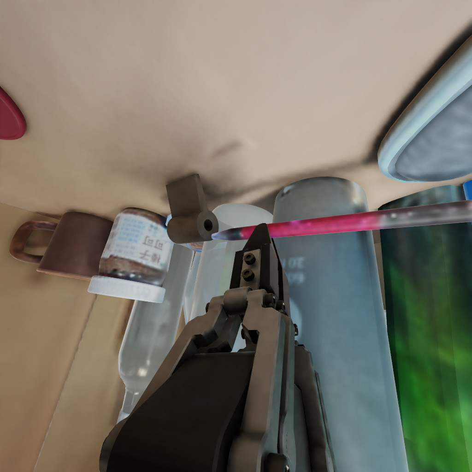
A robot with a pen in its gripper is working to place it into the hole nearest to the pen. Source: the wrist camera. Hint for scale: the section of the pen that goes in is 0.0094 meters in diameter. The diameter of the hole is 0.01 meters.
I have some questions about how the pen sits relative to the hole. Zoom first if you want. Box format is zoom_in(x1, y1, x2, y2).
zoom_in(180, 190, 280, 290)
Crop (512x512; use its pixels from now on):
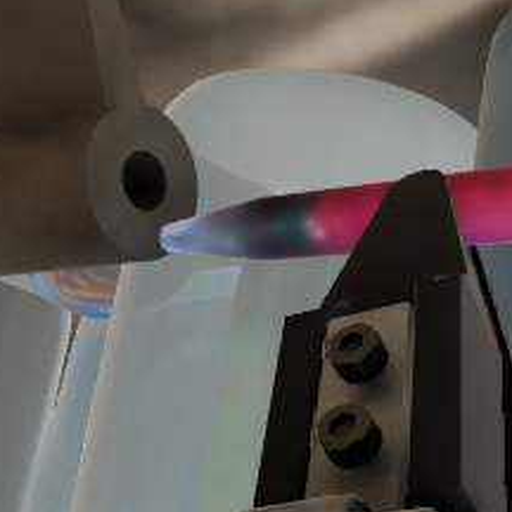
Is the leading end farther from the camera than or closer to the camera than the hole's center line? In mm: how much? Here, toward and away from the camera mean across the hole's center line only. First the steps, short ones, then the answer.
Leading end at (168, 238), hole at (144, 180)
Gap along the axis ≈ 6.3 mm
Pushed straight in, it lands at (140, 241)
Its miss has a component of 13.5 px closer to the camera
Scale that way ≈ 4.36 px/mm
Offset = 13.5 / 4.36 = 3.1 mm
Answer: 3.1 mm closer
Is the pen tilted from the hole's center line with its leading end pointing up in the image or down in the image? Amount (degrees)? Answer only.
1 degree up
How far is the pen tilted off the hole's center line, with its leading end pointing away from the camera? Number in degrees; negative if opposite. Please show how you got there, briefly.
If it were straight, the pen would be seen about 47° from end-on
It's seen about 52° from end-on
Its rear end leans 52 - 47 = 5° farther from the camera, so its leading end points closer to the camera
Answer: -5
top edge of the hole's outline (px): (140, 150)
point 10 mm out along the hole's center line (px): (189, 173)
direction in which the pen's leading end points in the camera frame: [-0.85, 0.08, 0.53]
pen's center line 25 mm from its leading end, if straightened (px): (294, 223)
